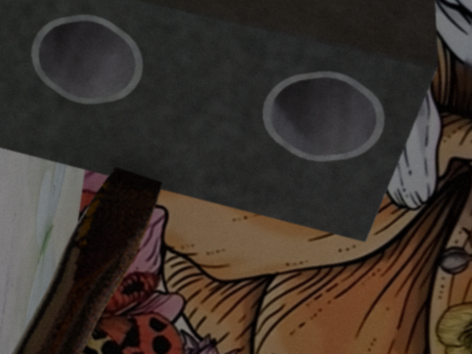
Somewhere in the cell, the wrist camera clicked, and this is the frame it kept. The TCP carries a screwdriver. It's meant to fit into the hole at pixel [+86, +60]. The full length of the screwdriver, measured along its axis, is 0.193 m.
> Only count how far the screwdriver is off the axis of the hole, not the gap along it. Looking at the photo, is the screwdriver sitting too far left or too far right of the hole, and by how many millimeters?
Too far right, 9.1 mm
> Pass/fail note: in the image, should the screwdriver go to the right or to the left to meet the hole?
To the left
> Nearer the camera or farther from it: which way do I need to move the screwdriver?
Nearer the camera.
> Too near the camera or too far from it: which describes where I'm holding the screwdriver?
Too far from it.
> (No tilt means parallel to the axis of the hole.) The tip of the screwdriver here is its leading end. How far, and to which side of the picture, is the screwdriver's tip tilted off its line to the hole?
7° to the right
